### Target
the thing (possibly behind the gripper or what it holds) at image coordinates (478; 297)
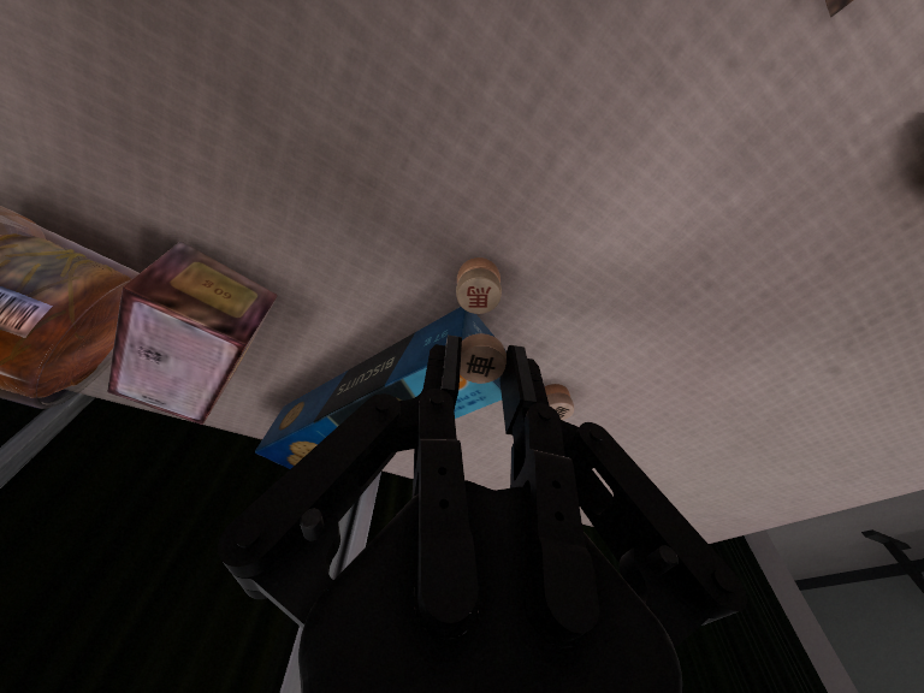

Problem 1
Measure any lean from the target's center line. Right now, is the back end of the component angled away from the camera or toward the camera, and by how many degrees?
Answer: Toward the camera, 7 degrees

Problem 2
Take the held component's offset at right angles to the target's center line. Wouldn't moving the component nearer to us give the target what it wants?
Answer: Yes

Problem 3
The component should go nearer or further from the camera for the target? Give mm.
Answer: Nearer, 12.9 mm.
